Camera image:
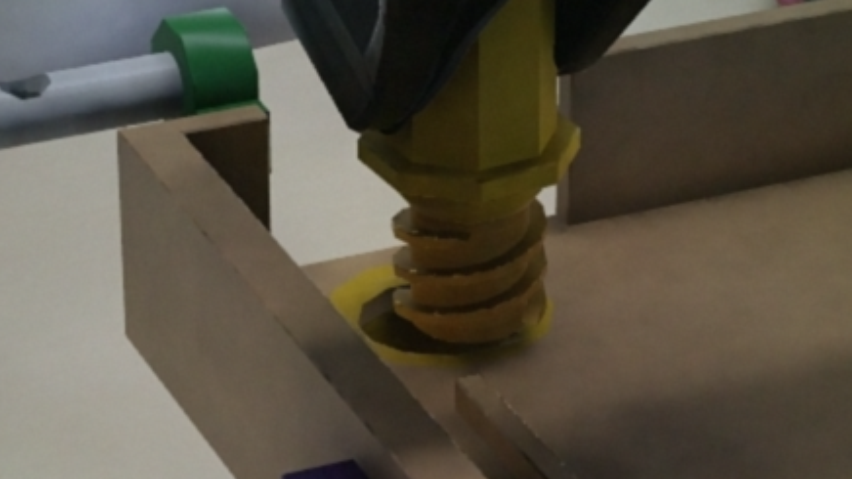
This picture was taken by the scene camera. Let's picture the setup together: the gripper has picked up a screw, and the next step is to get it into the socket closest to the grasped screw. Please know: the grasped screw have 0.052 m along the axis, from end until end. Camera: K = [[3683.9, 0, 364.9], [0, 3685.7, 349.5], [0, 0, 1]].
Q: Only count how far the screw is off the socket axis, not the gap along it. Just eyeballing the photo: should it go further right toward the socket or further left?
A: It should go further left.

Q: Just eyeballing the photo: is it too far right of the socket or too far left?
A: It's too far right.

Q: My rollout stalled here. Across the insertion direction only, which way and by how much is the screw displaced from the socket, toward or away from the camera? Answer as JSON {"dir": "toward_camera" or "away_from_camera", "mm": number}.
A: {"dir": "toward_camera", "mm": 5.2}

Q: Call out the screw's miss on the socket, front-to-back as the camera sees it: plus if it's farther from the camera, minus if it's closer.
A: -5.2 mm

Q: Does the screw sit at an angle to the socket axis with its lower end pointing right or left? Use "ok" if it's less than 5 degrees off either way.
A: ok

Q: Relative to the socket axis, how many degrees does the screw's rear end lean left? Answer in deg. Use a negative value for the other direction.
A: 0.6
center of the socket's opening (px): [439, 311]
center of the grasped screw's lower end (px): [469, 316]
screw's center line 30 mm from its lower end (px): [468, 86]
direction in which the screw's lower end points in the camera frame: [0.02, 0.88, 0.48]
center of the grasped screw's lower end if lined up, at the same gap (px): [439, 295]
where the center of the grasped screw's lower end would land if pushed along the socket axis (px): [469, 332]
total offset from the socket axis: 6.3 mm
